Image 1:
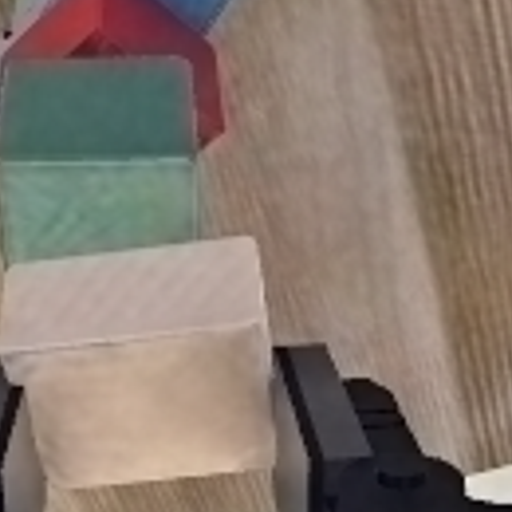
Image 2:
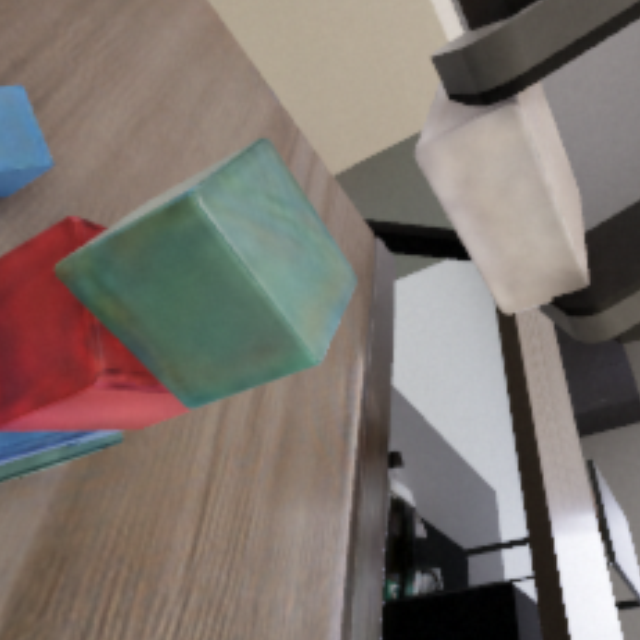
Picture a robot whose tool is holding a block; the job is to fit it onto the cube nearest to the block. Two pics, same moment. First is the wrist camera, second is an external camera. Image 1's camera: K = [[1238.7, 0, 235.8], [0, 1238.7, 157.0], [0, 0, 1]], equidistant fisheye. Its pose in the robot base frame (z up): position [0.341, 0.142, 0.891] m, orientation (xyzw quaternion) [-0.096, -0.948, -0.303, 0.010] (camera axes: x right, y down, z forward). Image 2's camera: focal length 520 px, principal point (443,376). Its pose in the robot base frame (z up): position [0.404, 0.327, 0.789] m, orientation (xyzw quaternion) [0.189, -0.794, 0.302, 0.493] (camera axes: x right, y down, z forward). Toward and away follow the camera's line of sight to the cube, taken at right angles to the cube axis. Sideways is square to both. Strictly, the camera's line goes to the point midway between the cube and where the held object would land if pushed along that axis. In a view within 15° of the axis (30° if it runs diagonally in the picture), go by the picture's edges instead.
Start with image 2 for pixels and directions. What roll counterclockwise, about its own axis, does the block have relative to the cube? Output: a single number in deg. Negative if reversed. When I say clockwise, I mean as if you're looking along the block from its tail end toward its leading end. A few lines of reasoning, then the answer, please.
Across its leading end, its midline runs from (424,107) to (506,267)
Matched to the cube, that would run from (427,102) to (506,274)
So it's rolled about 8° counterclockwise
Answer: 8
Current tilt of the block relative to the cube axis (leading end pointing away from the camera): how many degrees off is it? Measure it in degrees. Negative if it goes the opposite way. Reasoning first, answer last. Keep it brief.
If it were straight, the block would be seen about 80° from end-on
It's seen about 74° from end-on
Its tail end leans 80 - 74 = 6° towards the camera, so its leading end points away from the camera
Answer: 6
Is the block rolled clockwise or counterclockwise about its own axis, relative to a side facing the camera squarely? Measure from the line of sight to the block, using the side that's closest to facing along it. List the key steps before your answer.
Across its leading end, its midline runs from (424,107) to (506,267)
Square to the camera, that would run from (435,99) to (502,284)
So it's rolled about 25° counterclockwise
Answer: Counterclockwise
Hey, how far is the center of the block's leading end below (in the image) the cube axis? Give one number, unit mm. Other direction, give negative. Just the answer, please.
4.5
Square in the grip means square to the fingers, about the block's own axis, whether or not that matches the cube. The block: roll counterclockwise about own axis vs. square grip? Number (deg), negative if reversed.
8
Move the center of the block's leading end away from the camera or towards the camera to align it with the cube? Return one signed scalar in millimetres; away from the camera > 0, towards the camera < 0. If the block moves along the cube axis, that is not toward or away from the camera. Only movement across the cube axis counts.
-9.6
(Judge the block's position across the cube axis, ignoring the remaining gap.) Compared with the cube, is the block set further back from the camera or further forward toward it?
Further back
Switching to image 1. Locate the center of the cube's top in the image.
(99,239)
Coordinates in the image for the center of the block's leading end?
(147,324)
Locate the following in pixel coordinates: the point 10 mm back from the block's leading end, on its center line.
(148,385)
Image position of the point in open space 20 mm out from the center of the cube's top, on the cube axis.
(98,330)
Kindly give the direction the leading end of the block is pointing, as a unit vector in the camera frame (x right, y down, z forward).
[-0.06, -0.66, 0.75]
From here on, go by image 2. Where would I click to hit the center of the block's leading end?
(470,196)
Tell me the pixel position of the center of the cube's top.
(295,245)
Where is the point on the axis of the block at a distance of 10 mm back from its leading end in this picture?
(527,172)
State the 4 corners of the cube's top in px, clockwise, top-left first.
(188,190), (270,131), (362,279), (323,368)
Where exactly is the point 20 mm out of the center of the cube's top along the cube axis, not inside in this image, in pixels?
(401,195)
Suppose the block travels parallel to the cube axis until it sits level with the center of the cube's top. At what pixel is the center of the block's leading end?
(330,258)
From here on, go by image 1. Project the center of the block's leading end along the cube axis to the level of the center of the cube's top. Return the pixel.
(143,194)
